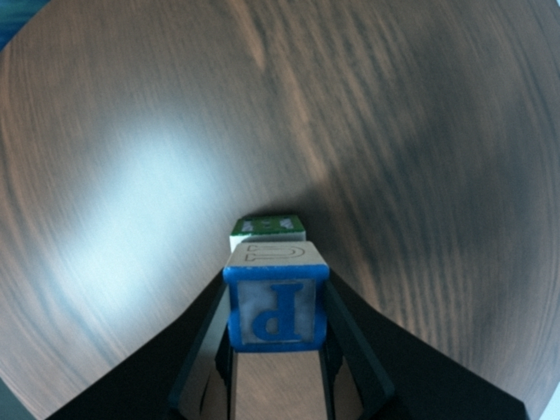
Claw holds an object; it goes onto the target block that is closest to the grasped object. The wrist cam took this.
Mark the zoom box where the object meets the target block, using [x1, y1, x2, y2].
[200, 190, 340, 330]
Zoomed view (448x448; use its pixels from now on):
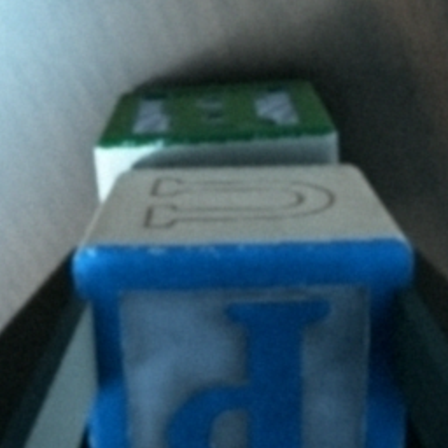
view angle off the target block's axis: 23 deg
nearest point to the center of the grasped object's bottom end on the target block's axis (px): (223, 259)
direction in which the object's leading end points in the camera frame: [-0.04, -0.11, 0.99]
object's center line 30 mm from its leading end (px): (246, 396)
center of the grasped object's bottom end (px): (239, 282)
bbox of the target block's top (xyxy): [93, 126, 342, 359]

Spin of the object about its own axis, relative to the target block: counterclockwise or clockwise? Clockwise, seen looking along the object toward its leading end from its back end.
clockwise

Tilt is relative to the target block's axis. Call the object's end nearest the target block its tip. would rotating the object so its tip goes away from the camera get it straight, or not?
no

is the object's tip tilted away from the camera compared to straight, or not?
yes

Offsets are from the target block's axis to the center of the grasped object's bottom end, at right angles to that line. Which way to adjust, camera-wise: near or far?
Near.
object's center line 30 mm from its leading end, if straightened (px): (250, 416)
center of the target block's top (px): (223, 250)
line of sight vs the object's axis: 21 deg

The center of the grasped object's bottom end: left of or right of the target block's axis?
right

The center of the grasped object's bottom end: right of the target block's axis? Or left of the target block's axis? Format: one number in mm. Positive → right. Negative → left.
+2
